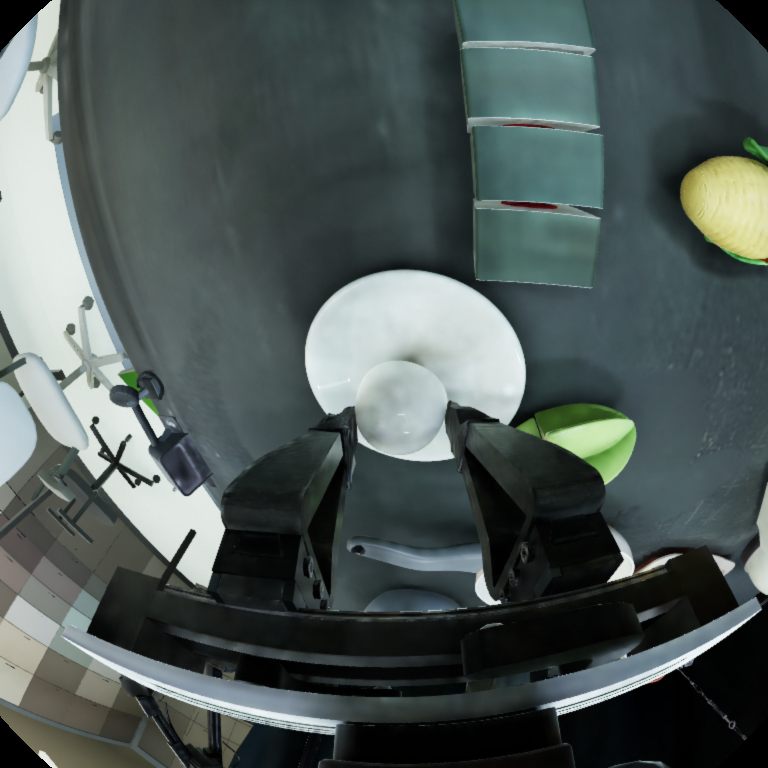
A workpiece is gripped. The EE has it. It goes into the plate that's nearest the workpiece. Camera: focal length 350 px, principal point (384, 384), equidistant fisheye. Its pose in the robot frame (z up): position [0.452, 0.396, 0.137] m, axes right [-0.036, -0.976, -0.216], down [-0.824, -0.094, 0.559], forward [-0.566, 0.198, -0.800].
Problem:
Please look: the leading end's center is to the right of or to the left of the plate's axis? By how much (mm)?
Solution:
1 mm left

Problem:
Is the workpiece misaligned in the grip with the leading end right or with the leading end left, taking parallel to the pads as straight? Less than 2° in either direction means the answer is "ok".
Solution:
Right

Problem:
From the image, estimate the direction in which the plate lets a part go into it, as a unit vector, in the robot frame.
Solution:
[0.00, 0.00, -1.00]

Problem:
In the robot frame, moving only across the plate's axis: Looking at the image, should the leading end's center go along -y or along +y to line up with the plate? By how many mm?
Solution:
1 mm -y

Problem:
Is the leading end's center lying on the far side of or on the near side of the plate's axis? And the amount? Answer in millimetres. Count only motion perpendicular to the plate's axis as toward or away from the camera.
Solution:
3 mm to the far side

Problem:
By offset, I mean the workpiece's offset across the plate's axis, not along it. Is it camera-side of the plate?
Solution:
No.

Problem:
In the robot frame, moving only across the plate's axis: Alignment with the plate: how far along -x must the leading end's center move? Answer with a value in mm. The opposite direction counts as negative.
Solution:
-3

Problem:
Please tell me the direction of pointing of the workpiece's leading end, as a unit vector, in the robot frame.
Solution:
[0.00, -0.01, -1.00]

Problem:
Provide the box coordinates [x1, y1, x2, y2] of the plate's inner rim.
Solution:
[313, 285, 511, 454]

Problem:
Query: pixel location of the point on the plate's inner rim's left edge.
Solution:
(313, 354)

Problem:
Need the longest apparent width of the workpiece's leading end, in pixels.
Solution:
88

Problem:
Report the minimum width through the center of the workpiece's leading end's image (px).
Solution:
69

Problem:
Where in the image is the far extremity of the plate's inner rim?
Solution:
(389, 449)

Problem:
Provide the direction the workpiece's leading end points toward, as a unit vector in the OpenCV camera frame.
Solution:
[0.22, -0.56, 0.80]

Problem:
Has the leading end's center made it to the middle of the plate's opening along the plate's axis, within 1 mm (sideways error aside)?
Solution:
No

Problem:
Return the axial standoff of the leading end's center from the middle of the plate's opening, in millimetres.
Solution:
8

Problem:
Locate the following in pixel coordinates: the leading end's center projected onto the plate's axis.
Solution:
(406, 392)

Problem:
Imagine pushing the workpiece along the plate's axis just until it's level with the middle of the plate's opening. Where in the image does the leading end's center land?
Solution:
(406, 388)

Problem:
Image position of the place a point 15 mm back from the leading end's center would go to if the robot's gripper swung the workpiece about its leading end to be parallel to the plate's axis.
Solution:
(396, 420)
